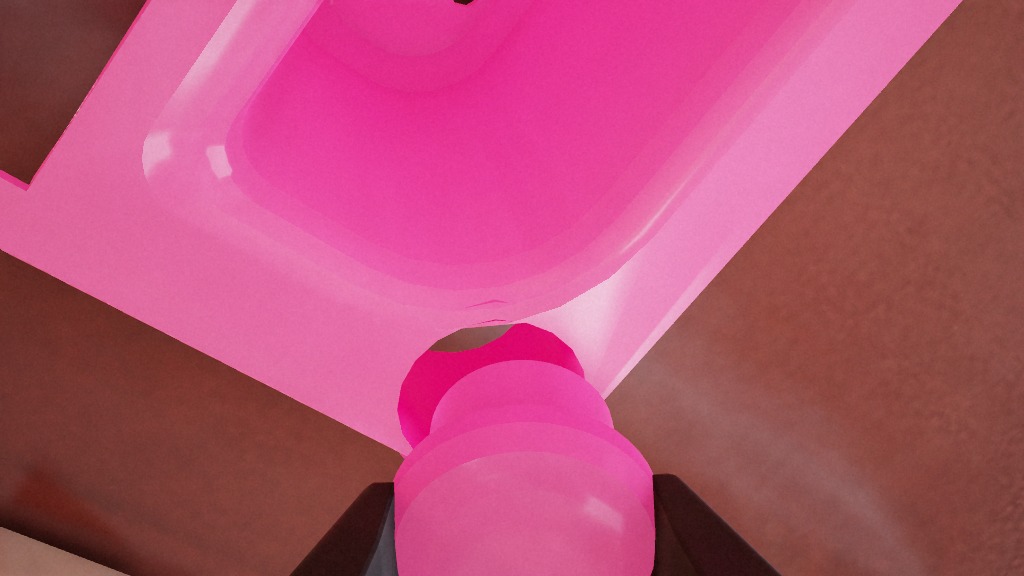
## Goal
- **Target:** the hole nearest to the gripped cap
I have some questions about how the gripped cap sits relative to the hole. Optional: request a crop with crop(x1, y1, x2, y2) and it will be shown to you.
crop(230, 116, 690, 576)
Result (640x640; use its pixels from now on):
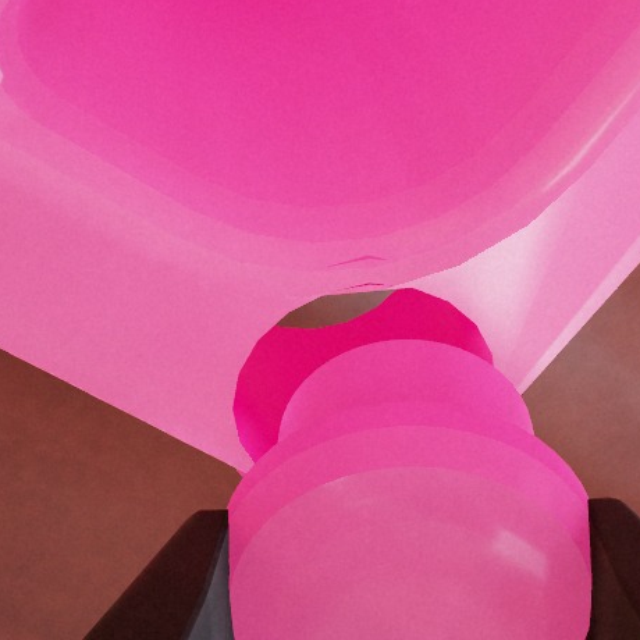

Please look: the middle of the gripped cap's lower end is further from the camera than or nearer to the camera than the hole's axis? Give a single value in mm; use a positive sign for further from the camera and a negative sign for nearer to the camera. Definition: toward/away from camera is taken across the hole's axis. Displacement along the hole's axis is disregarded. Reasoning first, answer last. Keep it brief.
Leading end at (406, 446), hole at (366, 396)
Gap along the axis ≈ 7.8 mm
Pushed straight in, it lands at (388, 395)
Its miss has a component of 6.2 px further from the camera
Scale that way ≈ 8.97 px/mm
Offset = 6.2 / 8.97 = 0.7 mm
=> 0.7

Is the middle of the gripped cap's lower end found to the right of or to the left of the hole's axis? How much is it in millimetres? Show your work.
Leading end at (406, 446), hole at (366, 396)
Gap along the axis ≈ 7.8 mm
Pushed straight in, it lands at (388, 395)
Its miss has a component of 21.4 px to the right
Scale that way ≈ 11.04 px/mm
Offset = 21.4 / 11.04 = 1.9 mm
=> right, 1.9 mm

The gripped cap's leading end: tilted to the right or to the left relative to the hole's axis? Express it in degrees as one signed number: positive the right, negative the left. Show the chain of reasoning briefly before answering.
Leading end at (406, 446)
20 mm back along its center line: (410, 610)
If it were straight, that would be at (461, 604)
The difference has a component of 49.9 px to the left
At about 13.44 px/mm, that's 49.9 / 13.44 = 3.7 mm
Its tail end leans asin(3.7 / 20) = 11° that way, so its leading end points to the right
=> 11
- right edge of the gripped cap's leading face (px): (530, 418)
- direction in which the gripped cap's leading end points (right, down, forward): [-0.01, -0.49, 0.87]
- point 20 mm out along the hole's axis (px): (412, 538)
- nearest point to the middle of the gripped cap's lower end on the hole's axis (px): (382, 447)
